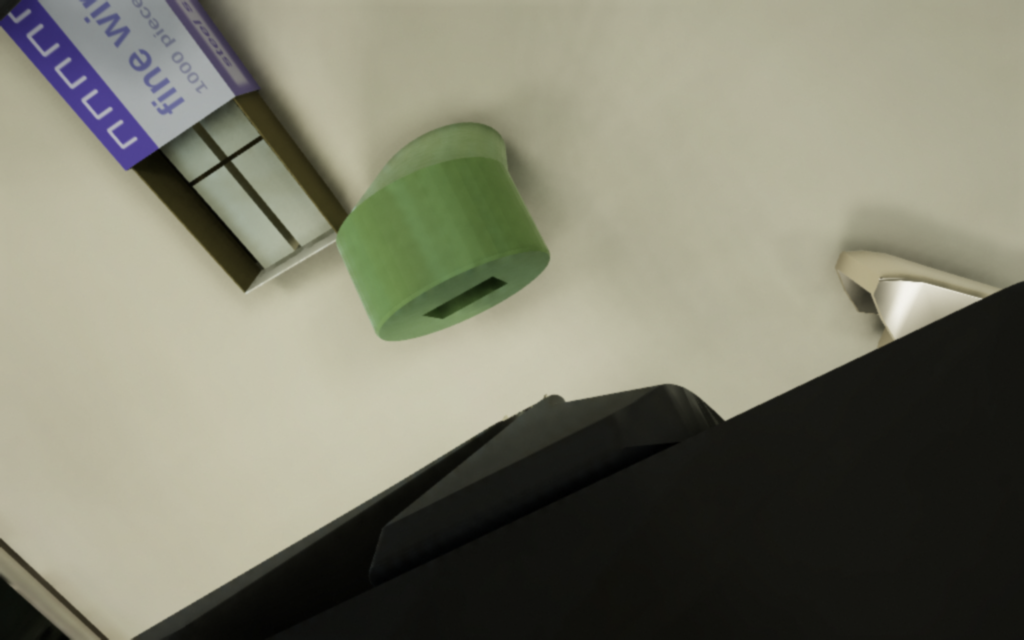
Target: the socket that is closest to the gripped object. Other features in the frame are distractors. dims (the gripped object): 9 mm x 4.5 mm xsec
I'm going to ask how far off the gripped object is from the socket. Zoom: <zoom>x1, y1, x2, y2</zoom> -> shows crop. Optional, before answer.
<zoom>320, 220, 580, 480</zoom>
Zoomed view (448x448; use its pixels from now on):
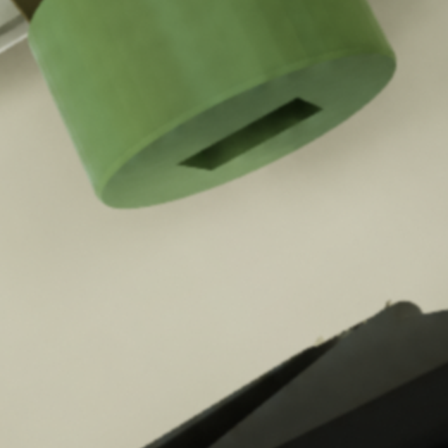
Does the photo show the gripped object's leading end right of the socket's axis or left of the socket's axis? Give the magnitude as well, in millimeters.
right, 0.9 mm
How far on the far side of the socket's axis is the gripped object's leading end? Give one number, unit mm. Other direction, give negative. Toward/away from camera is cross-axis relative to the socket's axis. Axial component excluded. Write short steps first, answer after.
Leading end at (351, 323), socket at (252, 136)
Gap along the axis ≈ 21.8 mm
Pushed straight in, it lands at (263, 140)
Its miss has a component of 9.0 px away from the camera
Scale that way ≈ 2.16 px/mm
Offset = 9.0 / 2.16 = 4.2 mm
Answer: 4.2
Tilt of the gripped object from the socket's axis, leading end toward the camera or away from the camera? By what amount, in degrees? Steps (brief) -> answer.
If it were straight, the gripped object would be seen about 88° from end-on
It's seen about 99° from end-on
Its tail end leans 99 - 88 = 11° away from the camera, so its leading end points toward the camera
Answer: toward, 11 deg
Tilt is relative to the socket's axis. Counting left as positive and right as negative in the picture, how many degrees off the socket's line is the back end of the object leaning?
-3°
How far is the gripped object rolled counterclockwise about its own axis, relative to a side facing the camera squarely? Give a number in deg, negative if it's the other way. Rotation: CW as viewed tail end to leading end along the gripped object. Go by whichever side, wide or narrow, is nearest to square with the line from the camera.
13
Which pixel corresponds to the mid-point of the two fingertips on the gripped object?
(382, 378)
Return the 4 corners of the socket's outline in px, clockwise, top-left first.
(176, 164), (297, 97), (323, 109), (211, 170)
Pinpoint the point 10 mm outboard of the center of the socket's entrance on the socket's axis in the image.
(293, 221)
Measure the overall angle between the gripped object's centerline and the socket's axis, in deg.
11 deg
